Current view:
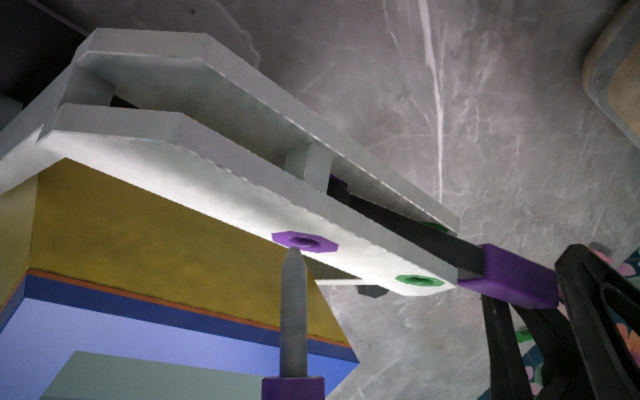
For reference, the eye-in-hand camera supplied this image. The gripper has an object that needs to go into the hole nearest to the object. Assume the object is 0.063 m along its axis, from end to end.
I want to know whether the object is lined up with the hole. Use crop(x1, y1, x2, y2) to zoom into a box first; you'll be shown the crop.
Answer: crop(200, 160, 400, 360)
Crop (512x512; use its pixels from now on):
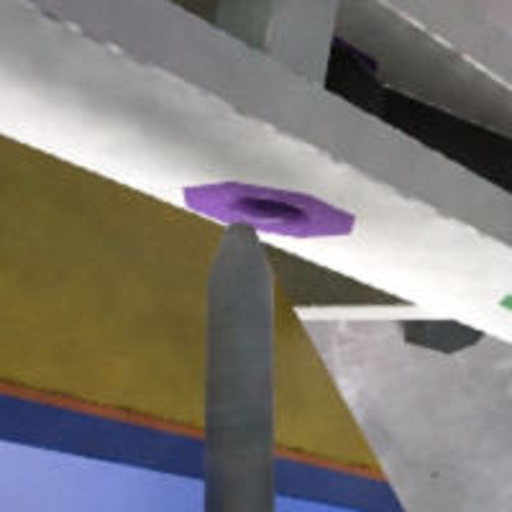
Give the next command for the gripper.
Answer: Tilt the object's back end 10 degrees left, pivoting on its leading end. Shift the object 2.4 mm right and 8.0 mm away from the camera. Then slide it straight in.
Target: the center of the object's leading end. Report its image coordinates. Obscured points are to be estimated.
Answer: (240,223)
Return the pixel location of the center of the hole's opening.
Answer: (268,211)
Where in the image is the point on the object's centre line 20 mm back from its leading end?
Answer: (239,452)
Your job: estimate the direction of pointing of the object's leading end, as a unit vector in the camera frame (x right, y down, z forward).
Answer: [-0.02, -0.95, 0.32]
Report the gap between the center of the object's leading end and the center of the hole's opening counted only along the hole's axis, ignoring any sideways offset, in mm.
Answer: 3.7 mm
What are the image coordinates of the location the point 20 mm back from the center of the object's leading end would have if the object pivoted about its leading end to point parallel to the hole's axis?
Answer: (198,449)
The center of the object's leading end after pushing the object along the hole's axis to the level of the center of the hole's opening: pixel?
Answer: (247,184)
